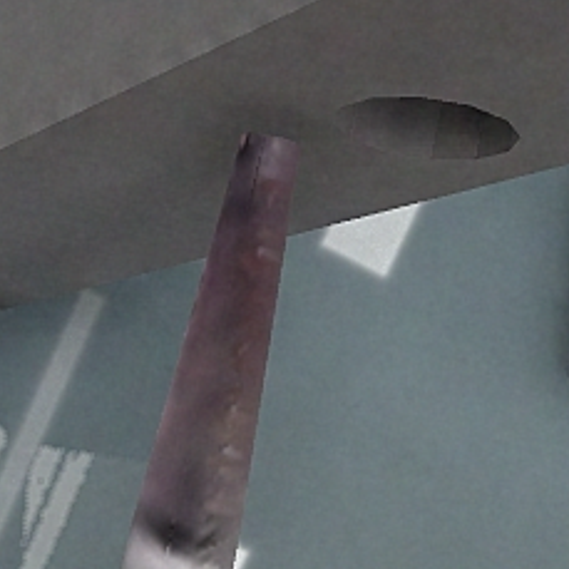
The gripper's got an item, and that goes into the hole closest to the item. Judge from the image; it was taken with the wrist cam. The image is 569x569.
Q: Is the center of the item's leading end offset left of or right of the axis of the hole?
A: Left

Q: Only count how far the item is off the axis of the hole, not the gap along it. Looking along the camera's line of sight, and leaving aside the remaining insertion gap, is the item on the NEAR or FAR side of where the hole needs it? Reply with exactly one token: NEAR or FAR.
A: FAR

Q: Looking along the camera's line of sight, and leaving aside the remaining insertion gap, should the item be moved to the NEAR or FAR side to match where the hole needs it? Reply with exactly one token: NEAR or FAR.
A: NEAR

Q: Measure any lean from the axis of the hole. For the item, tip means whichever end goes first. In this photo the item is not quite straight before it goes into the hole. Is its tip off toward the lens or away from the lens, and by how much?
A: Toward the lens, 8°

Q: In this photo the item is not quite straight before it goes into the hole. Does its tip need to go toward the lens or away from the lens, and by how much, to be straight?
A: Away from the lens, 8°
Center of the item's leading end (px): (271, 140)
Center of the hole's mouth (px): (425, 129)
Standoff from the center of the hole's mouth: 1 mm
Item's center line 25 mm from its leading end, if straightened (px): (197, 529)
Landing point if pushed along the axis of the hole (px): (275, 119)
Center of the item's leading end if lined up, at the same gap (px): (421, 151)
